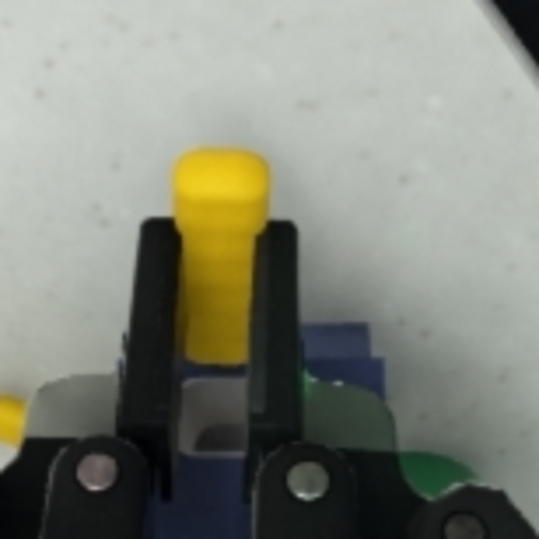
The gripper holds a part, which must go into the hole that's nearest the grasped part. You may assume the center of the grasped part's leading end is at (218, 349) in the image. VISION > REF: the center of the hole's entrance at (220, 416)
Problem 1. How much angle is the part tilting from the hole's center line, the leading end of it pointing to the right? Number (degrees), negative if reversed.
-11

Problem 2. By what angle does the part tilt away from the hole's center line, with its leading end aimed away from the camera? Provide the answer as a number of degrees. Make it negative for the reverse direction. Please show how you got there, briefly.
Leading end at (218, 349)
30 mm back along its center line: (221, 236)
If it were straight, that would be at (195, 276)
The difference has a component of 32.5 px further from the camera
At about 6.06 px/mm, that's 32.5 / 6.06 = 5.4 mm
Its tail end leans asin(5.4 / 30) = 10° that way, so its leading end points nearer to the camera
So: -10

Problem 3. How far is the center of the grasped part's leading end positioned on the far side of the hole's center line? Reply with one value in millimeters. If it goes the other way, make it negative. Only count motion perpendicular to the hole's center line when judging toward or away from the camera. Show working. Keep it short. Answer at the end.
Leading end at (218, 349), hole at (220, 416)
Gap along the axis ≈ 3.7 mm
Pushed straight in, it lands at (220, 356)
Its miss has a component of 56.3 px further from the camera
Scale that way ≈ 5.36 px/mm
Offset = 56.3 / 5.36 = 10.5 mm
So: 10.5

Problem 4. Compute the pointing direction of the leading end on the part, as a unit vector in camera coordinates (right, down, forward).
[0.02, 0.55, 0.84]
